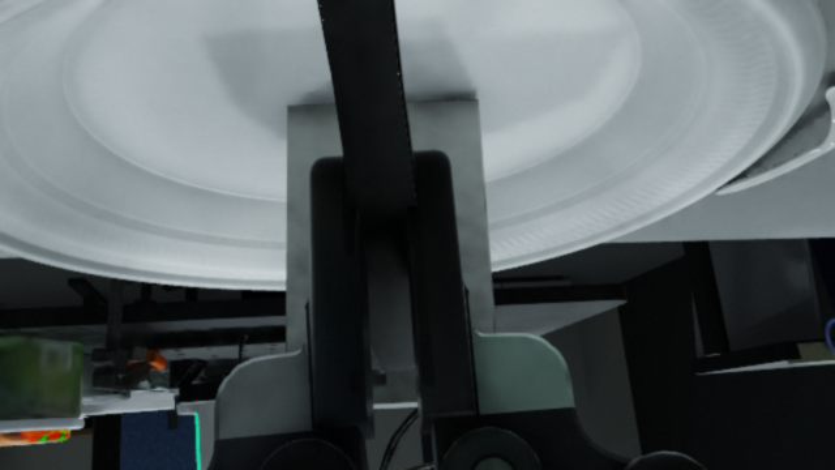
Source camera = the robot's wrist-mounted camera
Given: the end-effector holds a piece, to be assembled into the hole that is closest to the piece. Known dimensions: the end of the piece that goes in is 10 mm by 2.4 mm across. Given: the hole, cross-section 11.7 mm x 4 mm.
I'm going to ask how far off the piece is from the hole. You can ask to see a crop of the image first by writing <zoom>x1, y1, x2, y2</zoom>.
<zoom>280, 240, 490, 450</zoom>
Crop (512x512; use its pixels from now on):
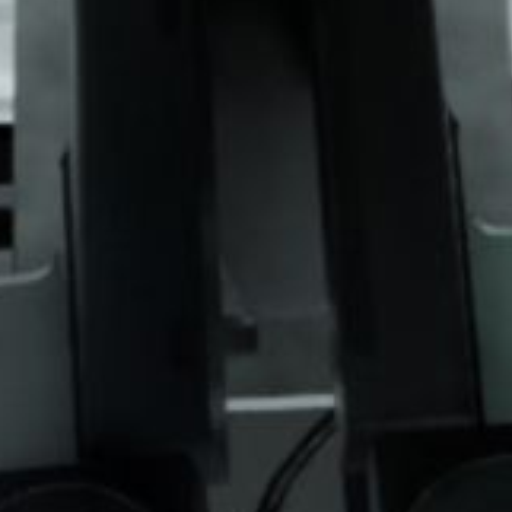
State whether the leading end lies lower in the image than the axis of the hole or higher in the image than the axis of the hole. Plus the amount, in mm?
higher, 1.0 mm
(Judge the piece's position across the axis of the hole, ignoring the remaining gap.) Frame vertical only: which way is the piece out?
Toward the top
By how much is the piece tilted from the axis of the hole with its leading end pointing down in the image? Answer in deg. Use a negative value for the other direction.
15
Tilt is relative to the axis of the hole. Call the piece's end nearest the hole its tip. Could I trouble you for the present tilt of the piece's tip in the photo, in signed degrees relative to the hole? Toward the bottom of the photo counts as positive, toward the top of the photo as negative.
+15°
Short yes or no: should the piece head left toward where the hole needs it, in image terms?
Yes
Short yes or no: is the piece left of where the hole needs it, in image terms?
No
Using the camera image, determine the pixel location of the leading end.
(285, 309)
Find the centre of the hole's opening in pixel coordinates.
(199, 336)
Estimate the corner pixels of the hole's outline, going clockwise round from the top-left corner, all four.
(141, 319), (256, 314), (258, 354), (141, 359)
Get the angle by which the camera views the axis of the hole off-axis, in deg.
5 deg
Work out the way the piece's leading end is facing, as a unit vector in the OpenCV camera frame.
[0.02, 0.51, 0.86]
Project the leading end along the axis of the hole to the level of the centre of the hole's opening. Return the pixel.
(285, 326)
